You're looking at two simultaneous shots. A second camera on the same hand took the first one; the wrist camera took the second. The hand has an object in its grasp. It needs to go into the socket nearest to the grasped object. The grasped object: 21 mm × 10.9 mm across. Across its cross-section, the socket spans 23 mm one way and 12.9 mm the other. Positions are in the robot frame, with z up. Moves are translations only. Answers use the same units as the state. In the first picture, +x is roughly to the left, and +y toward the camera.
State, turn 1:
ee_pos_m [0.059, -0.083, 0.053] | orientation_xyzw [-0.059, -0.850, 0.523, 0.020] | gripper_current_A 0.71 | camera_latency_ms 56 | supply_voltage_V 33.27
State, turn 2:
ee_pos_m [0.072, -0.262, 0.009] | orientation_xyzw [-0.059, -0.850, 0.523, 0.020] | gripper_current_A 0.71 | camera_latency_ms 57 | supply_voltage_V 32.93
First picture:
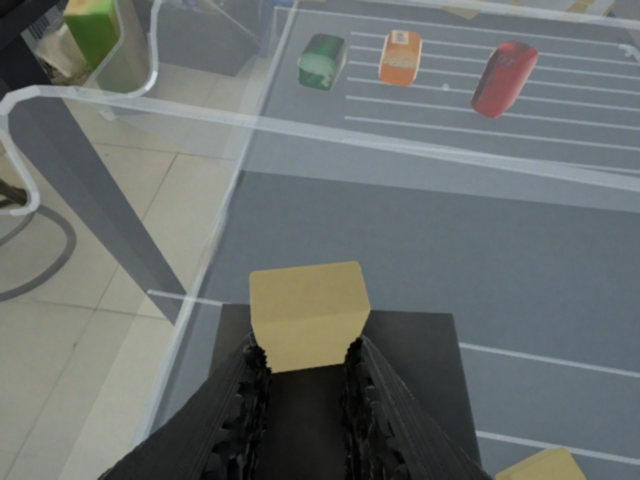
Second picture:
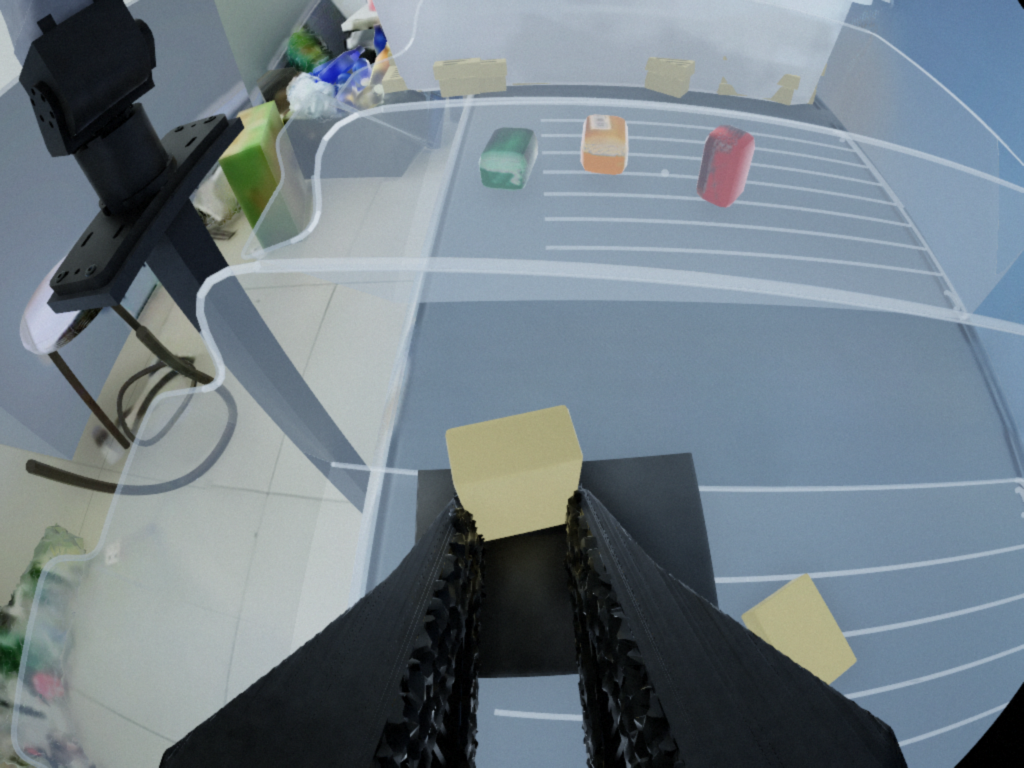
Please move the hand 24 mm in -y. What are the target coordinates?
[0.072, -0.286, 0.009]
